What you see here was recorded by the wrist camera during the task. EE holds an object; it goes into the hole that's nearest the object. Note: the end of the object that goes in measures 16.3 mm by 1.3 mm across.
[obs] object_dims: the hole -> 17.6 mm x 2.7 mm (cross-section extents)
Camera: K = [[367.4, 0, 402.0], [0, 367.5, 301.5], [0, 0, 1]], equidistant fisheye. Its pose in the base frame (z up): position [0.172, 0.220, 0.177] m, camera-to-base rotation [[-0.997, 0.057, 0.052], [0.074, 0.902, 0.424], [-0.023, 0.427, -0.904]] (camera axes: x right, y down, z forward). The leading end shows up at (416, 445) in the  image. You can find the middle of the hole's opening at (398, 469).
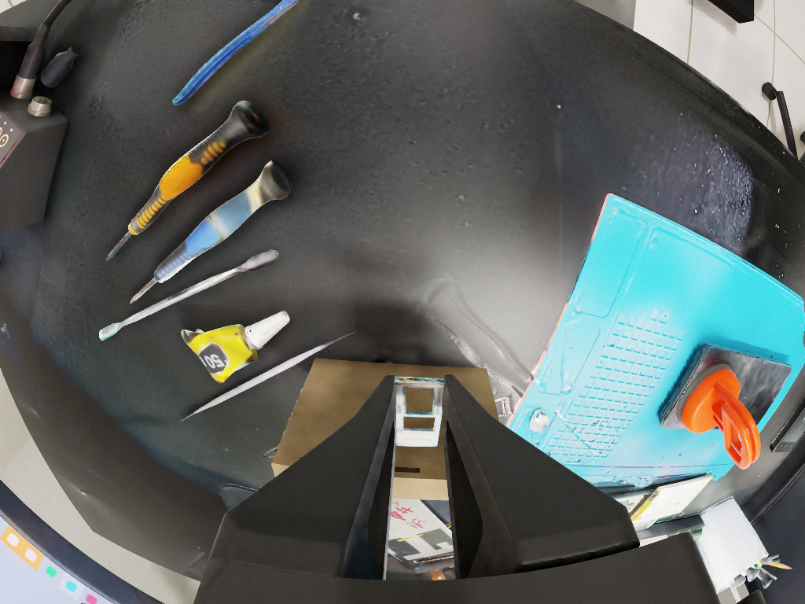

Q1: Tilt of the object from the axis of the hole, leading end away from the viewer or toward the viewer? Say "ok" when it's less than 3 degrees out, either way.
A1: Away
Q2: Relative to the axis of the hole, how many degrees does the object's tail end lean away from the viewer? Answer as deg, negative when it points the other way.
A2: -9
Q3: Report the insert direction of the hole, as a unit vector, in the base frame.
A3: [0.12, 0.99, 0.00]
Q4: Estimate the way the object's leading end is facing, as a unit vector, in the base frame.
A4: [0.10, 0.98, -0.16]
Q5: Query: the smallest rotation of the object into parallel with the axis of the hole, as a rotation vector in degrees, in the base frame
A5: [9, -1, -1]
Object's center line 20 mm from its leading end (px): (419, 414)
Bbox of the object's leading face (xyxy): [395, 443, 436, 447]
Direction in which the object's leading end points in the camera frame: [-0.02, 0.82, 0.57]
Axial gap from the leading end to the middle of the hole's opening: 17 mm
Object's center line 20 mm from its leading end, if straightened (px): (420, 407)
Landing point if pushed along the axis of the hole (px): (413, 471)
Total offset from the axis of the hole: 6 mm
